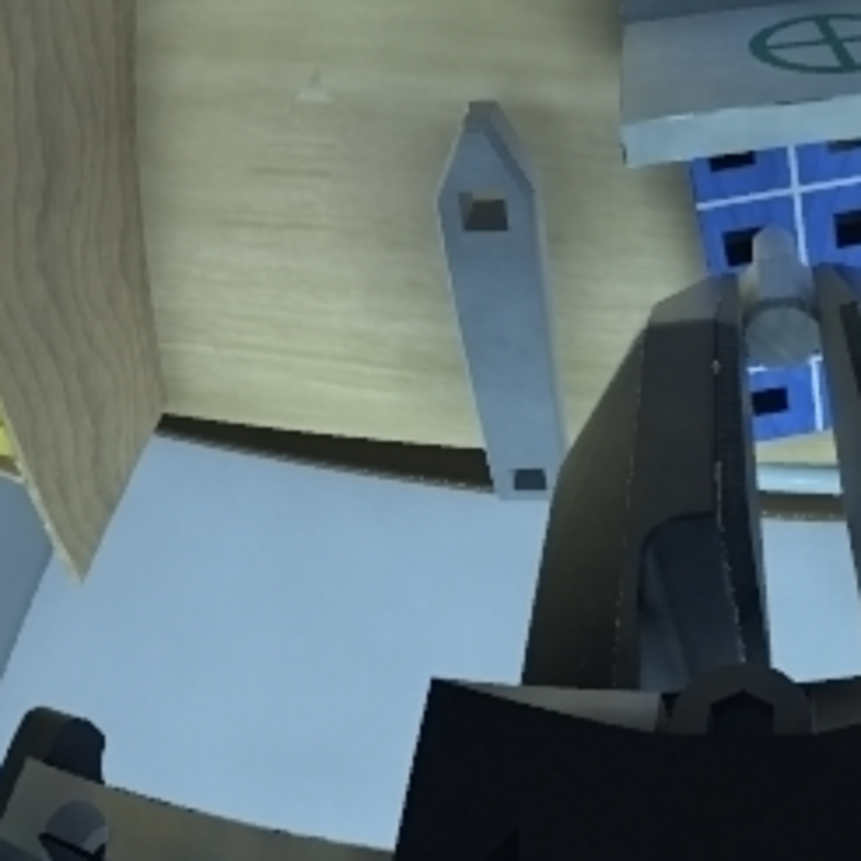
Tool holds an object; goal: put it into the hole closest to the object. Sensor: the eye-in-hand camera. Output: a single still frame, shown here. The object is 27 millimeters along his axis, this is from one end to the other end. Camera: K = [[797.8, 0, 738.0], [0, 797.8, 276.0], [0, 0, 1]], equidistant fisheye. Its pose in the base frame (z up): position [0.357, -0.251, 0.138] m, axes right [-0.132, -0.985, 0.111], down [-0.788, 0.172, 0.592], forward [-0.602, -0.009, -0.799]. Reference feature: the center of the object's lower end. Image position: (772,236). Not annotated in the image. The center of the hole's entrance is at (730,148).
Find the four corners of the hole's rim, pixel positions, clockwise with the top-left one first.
(705,133), (749,125), (754,163), (712,171)
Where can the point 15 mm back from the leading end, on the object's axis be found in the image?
(777,288)
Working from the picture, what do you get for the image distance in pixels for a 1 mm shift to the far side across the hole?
4.9
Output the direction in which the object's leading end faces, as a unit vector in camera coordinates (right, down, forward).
[-0.01, -0.51, 0.86]
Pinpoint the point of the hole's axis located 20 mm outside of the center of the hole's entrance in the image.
(743,206)
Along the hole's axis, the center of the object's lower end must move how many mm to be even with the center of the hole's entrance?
27.1 mm
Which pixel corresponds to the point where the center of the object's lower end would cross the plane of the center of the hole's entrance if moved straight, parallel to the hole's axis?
(751,154)
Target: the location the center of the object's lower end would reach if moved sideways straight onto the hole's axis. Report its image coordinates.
(748,230)
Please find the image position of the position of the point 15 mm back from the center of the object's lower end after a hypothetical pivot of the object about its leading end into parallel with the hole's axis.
(788,296)
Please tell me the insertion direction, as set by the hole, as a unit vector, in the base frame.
[0.00, 0.00, -1.00]
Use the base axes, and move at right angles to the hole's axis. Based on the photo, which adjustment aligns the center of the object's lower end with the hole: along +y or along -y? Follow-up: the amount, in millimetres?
3.5 mm +y
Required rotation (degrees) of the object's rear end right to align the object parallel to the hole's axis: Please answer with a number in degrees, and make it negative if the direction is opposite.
5
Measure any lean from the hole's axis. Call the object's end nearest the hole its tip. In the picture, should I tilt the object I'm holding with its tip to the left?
Yes
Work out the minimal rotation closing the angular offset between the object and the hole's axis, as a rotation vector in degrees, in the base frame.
[5, -6, 0]
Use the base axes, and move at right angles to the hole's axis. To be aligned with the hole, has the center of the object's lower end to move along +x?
yes
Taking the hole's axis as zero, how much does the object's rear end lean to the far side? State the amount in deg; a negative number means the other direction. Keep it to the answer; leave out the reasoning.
-7
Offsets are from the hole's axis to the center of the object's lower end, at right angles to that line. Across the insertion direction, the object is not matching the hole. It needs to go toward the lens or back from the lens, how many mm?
Toward the lens, 2.2 mm.
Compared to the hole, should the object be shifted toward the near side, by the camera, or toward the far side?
Toward the near side, 2.2 mm.
